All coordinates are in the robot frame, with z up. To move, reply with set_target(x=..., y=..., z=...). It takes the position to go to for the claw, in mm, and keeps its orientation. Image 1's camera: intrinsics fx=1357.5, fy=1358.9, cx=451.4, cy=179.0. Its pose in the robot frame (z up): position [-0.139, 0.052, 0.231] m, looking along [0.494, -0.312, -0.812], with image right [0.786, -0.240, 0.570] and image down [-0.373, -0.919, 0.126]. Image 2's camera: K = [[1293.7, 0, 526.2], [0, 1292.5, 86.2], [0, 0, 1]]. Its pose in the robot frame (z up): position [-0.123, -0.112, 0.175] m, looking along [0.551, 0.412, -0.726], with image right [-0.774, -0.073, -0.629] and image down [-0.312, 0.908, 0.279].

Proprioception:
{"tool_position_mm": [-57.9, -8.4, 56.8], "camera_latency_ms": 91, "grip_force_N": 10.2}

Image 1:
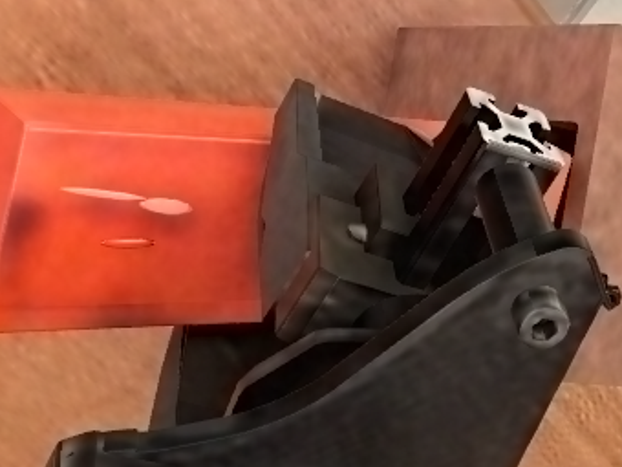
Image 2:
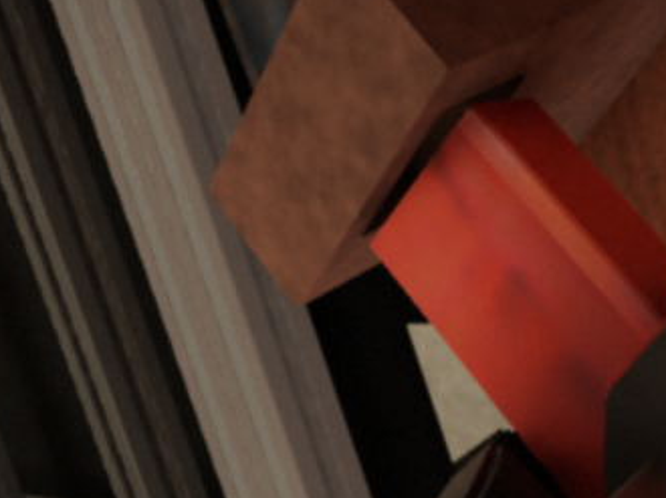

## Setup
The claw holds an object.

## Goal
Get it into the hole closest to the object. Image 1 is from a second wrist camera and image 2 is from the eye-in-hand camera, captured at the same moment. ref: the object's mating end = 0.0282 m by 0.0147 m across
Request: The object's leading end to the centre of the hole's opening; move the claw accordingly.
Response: set_target(x=-54.9, y=-8.3, z=54.7)
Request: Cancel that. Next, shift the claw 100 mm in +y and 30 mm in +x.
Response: set_target(x=-27.9, y=91.6, z=56.8)
